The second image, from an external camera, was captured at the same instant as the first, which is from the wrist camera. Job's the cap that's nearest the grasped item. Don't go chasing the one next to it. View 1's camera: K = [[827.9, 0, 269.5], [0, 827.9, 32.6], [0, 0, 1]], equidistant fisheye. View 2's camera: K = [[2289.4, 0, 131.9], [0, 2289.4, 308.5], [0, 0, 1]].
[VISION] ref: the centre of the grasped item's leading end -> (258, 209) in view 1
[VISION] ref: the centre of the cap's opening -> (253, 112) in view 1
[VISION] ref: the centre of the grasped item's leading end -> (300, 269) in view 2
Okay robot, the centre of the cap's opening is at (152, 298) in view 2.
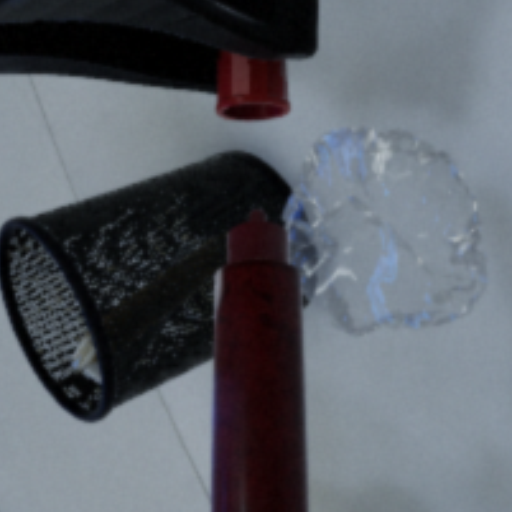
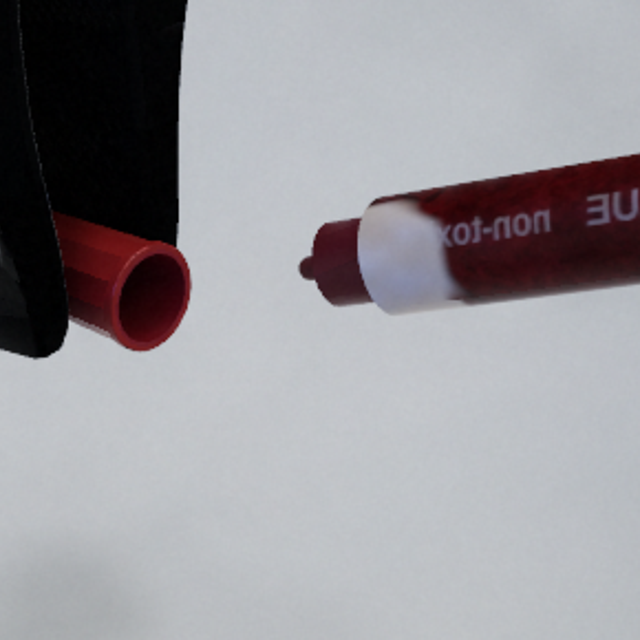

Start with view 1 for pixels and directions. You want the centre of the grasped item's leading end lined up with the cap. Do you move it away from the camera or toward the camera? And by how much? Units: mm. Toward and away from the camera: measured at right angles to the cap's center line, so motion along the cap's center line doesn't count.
Away, 9.8 mm
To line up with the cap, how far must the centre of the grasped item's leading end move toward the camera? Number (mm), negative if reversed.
-9.8
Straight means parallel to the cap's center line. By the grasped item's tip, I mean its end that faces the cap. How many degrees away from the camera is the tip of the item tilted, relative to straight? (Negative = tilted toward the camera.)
22°
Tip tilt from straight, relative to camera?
22° away from the camera.
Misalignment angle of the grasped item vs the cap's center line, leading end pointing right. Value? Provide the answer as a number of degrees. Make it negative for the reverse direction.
1
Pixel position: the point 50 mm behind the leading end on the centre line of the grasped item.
(260, 493)
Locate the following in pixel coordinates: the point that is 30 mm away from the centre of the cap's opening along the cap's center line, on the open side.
(258, 267)
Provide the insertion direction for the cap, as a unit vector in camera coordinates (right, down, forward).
[-0.04, -0.94, 0.35]
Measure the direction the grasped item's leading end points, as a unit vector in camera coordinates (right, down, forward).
[-0.01, -0.74, 0.68]
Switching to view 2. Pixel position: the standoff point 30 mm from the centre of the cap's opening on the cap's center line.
(324, 362)
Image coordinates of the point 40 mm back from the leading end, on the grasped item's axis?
(592, 226)
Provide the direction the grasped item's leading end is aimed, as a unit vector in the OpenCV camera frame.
[-0.77, 0.11, 0.62]
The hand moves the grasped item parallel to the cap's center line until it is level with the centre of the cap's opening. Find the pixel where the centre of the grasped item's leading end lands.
(184, 230)
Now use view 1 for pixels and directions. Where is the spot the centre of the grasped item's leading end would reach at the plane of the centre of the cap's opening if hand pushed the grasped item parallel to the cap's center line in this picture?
(254, 98)
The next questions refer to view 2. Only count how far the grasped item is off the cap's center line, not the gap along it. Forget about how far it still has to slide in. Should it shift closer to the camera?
Yes
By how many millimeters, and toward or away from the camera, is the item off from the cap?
1.4 mm away from the camera.
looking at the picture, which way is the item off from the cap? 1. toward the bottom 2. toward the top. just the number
2
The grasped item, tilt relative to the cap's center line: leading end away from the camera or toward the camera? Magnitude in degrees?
Toward, 1 degree
